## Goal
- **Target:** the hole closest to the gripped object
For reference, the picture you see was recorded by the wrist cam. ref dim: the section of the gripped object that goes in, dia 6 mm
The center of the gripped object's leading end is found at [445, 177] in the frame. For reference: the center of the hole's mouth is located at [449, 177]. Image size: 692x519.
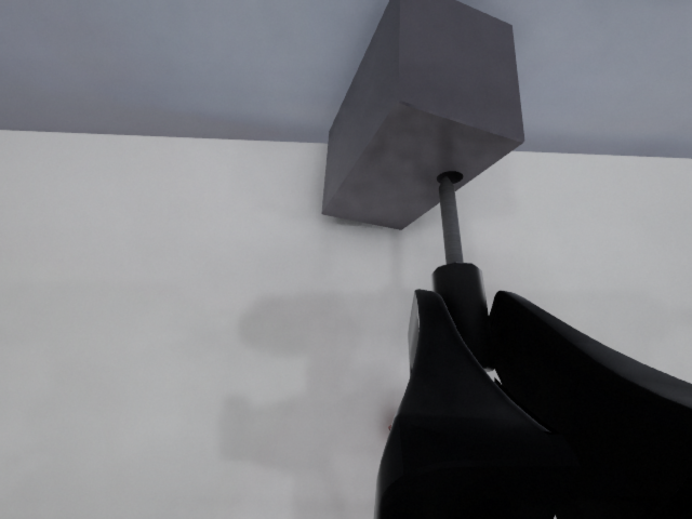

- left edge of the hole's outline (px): [436, 179]
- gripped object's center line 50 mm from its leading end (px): [458, 297]
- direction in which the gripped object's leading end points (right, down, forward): [0.03, -0.92, 0.40]
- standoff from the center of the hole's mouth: 0.08 cm
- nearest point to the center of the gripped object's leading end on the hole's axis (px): [449, 179]
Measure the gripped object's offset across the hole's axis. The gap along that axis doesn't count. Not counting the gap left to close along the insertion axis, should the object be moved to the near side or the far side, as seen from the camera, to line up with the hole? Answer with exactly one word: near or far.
far
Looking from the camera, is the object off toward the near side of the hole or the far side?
Near side
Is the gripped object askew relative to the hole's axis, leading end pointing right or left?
left
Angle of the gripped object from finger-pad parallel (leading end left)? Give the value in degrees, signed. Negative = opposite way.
-1
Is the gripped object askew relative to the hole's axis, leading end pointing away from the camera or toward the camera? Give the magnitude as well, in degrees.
away, 6°
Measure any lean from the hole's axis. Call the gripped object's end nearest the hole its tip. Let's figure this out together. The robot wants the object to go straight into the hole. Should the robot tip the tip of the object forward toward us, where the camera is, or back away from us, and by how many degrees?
Forward toward us, 6 degrees.
